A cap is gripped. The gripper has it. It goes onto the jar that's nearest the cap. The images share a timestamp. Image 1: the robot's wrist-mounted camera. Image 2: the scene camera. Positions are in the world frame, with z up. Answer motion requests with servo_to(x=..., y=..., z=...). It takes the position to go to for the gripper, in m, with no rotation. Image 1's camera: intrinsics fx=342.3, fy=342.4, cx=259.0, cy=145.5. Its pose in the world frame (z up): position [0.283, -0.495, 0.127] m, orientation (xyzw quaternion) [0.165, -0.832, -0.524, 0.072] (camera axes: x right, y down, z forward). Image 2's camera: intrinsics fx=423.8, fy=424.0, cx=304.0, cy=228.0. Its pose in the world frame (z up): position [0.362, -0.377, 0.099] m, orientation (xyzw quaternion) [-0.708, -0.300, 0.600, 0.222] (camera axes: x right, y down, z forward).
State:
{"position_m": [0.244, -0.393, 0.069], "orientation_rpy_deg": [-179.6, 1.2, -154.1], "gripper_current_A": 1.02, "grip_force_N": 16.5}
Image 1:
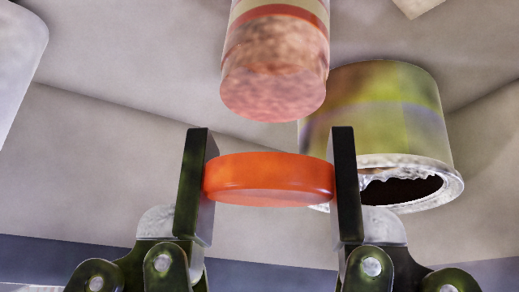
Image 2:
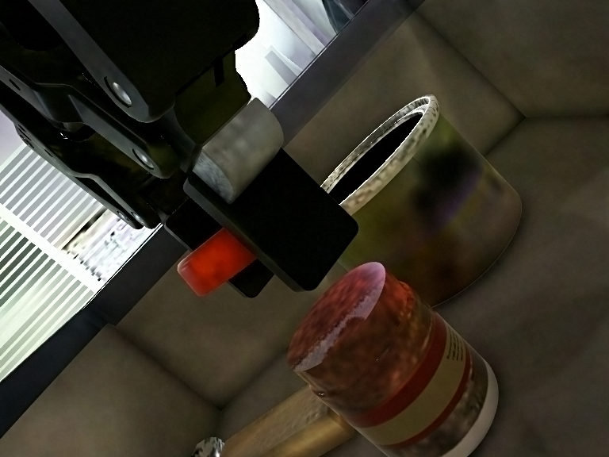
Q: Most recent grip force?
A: 16.5 N
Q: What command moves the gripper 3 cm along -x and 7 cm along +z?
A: servo_to(x=0.214, y=-0.393, z=0.139)
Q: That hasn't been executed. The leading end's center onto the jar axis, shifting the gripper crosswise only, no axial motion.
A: servo_to(x=0.244, y=-0.393, z=0.069)
